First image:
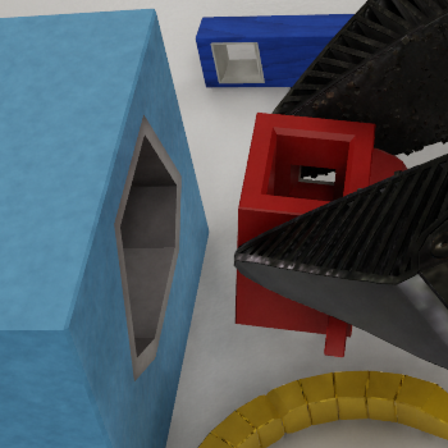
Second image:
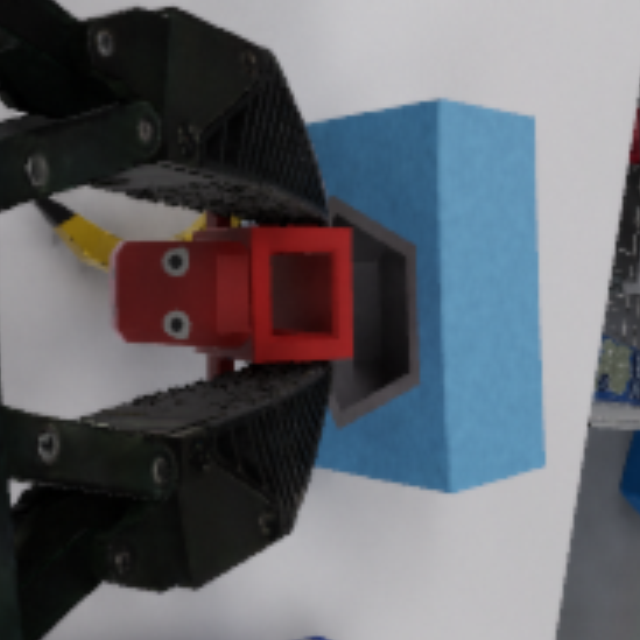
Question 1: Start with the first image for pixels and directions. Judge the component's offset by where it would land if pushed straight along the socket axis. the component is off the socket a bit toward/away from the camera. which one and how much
toward, 11.8 mm
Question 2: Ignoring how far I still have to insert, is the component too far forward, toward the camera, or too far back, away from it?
It's too far forward.
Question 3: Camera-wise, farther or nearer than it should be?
Nearer
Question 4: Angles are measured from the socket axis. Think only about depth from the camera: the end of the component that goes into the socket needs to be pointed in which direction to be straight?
Away from the camera
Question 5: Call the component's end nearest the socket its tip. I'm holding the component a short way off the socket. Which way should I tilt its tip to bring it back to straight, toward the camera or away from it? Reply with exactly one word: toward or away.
away
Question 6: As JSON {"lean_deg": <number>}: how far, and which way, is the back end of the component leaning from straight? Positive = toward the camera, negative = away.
{"lean_deg": -7}
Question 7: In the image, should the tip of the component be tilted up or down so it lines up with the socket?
down
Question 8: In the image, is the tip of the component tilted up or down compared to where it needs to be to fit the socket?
up
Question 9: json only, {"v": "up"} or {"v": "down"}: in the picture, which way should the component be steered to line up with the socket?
{"v": "down"}
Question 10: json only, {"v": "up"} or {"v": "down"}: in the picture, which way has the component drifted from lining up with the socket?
{"v": "up"}
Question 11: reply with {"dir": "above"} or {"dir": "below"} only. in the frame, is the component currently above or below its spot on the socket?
{"dir": "above"}
